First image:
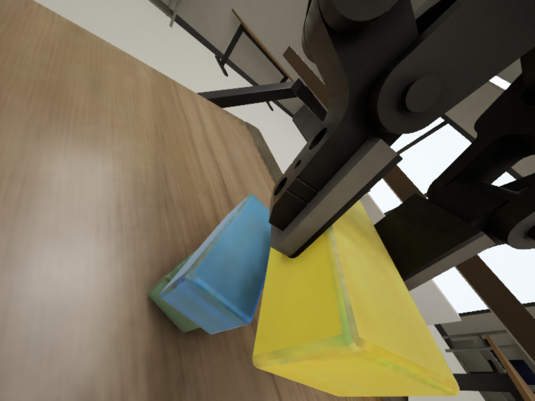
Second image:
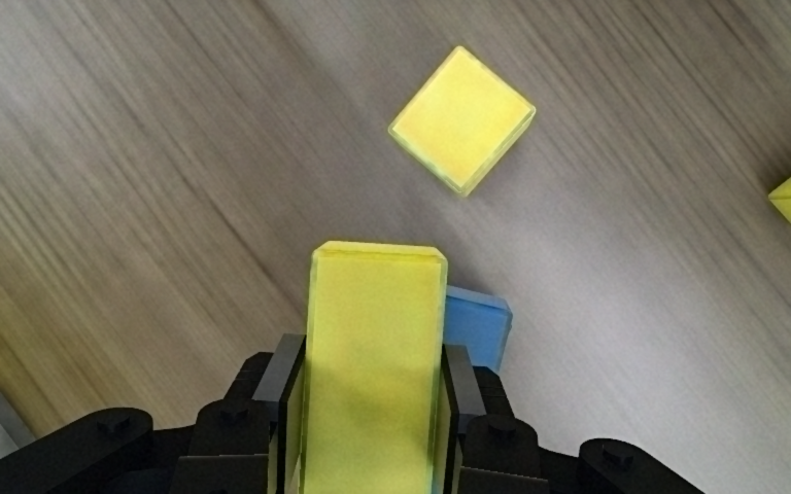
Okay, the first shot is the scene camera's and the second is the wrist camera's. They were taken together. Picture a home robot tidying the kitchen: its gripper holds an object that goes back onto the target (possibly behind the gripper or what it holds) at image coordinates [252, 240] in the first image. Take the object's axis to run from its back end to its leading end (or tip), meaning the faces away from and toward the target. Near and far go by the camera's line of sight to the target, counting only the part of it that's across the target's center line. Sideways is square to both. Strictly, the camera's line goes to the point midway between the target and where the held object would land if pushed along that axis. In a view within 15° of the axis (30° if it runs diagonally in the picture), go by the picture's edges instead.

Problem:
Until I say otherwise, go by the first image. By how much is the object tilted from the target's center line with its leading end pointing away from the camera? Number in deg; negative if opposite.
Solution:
+5

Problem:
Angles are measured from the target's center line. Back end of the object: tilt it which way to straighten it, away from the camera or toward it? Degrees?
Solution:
Away from the camera, 5°

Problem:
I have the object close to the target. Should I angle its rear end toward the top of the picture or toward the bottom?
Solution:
Bottom

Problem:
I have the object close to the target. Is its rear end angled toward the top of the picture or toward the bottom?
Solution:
Top

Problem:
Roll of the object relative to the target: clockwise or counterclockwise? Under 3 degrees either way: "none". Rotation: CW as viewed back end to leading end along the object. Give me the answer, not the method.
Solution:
Counterclockwise
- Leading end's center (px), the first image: (298, 272)
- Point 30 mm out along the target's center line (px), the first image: (300, 208)
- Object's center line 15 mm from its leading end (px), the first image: (326, 254)
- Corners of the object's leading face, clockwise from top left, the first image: (276, 206), (318, 233), (340, 398), (249, 365)
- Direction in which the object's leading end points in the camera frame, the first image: [-0.55, 0.63, 0.54]
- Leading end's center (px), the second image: (373, 361)
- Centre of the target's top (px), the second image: (435, 403)
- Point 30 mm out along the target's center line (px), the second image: (426, 439)
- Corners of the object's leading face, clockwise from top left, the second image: (324, 239), (439, 247), (421, 481), (310, 474)
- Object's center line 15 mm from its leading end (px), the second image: (372, 377)
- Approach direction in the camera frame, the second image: [0.13, -0.04, 0.99]
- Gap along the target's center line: 15.1 mm
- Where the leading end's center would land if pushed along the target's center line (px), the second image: (382, 350)
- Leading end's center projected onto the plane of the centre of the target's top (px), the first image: (272, 282)
